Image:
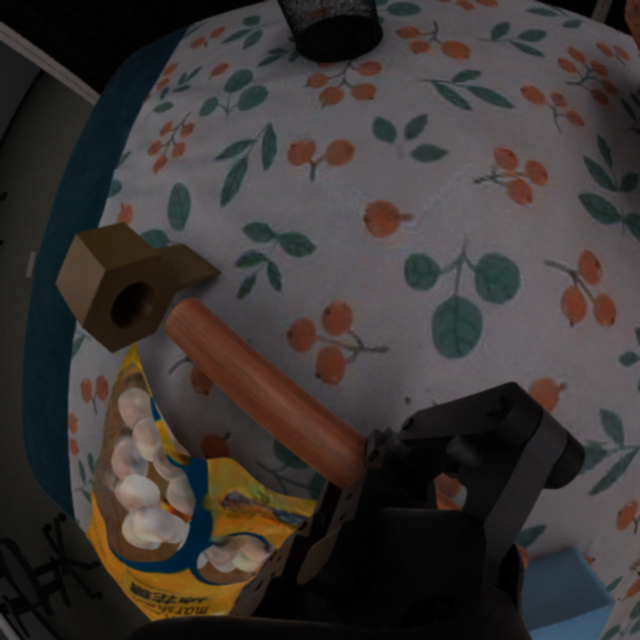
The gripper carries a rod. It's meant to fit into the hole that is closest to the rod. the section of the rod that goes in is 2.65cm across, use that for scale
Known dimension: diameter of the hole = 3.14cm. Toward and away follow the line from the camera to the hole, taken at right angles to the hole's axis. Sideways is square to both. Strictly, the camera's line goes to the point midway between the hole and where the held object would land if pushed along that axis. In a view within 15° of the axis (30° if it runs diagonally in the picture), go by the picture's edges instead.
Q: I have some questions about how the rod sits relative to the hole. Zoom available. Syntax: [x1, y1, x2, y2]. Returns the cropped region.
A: [60, 270, 300, 510]
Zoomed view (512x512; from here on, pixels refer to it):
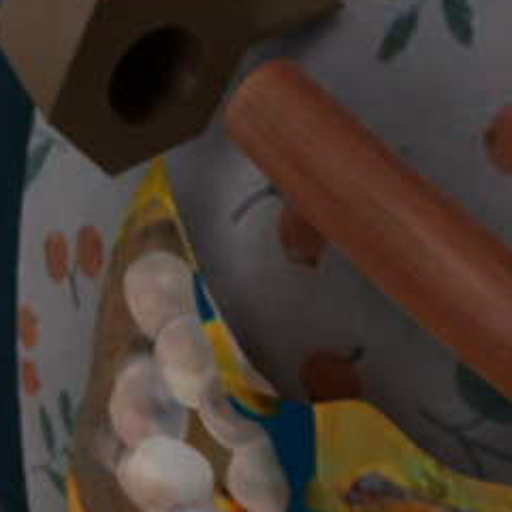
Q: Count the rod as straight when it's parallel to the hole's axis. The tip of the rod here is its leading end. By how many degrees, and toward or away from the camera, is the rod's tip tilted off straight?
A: 7.5 degrees, toward the camera.
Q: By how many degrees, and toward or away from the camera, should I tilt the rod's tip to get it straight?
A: 7.5 degrees, away from the camera.
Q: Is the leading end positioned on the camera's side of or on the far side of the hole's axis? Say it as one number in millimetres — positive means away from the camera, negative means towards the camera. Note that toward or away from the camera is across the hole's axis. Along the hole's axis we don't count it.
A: 2
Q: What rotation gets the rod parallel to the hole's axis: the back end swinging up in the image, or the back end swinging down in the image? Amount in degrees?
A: Up, 0.8°
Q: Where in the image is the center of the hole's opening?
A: (157, 77)
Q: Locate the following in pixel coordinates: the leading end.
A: (261, 98)
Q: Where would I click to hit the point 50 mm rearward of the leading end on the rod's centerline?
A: (403, 228)
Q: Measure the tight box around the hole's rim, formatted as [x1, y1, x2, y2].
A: [109, 26, 202, 124]
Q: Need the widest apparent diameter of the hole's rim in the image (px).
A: 112 px
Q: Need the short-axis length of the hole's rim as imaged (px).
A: 76 px
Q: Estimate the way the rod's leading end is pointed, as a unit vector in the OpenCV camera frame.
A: [-0.78, -0.61, 0.15]
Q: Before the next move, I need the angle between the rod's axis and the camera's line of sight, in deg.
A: 61.9°
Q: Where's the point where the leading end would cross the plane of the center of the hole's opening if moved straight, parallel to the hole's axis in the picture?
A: (198, 38)
